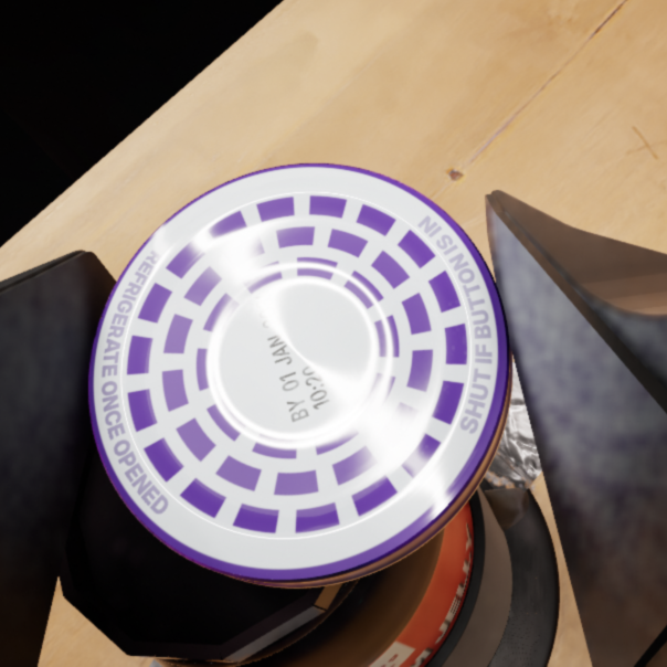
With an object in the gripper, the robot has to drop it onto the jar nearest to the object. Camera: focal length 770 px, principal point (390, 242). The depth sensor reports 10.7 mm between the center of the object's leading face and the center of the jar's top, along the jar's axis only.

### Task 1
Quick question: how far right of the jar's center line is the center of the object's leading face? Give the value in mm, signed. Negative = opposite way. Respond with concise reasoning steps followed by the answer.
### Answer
Leading end at (306, 364), jar at (207, 464)
Gap along the axis ≈ 10.7 mm
Pushed straight on, it lands at (325, 387)
Its miss has a component of 112.6 px right
Scale that way ≈ 5.46 px/mm
Offset = 112.6 / 5.46 = 20.6 mm
So: 20.6

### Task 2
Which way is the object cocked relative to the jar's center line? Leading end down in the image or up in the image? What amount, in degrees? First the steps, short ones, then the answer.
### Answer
Leading end at (306, 364)
10 mm back along its center line: (292, 347)
If it were straight, that would be at (285, 339)
The difference has a component of 8.6 px down in the image
At about 6.09 px/mm, that's 8.6 / 6.09 = 1.4 mm
Its back end leans asin(1.4 / 10) = 8° that way, so its leading end points up in the image
So: up, 8°

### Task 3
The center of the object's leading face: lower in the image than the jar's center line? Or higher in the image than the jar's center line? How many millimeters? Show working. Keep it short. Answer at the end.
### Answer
Leading end at (306, 364), jar at (207, 464)
Gap along the axis ≈ 10.7 mm
Pushed straight on, it lands at (325, 387)
Its miss has a component of 68.4 px up in the image
Scale that way ≈ 5.66 px/mm
Offset = 68.4 / 5.66 = 12.1 mm
So: higher, 12.1 mm

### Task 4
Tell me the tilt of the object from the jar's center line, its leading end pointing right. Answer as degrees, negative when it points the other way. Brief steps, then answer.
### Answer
Leading end at (306, 364)
10 mm back along its center line: (292, 347)
If it were straight, that would be at (285, 339)
The difference has a component of 7.3 px right
At about 6.28 px/mm, that's 7.3 / 6.28 = 1.2 mm
Its back end leans asin(1.2 / 10) = 7° that way, so its leading end points left
So: -7

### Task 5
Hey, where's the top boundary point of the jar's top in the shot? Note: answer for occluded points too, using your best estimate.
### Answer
(226, 306)

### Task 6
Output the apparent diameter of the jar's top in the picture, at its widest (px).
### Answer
374 px

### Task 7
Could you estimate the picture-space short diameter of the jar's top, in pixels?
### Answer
303 px

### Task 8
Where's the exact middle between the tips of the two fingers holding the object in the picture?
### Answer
(285, 240)

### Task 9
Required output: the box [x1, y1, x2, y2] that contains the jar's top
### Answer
[46, 308, 375, 660]

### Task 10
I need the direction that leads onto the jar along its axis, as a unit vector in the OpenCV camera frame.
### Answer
[0.22, 0.51, 0.83]

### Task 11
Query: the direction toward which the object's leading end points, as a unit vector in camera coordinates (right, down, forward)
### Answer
[0.11, 0.39, 0.91]
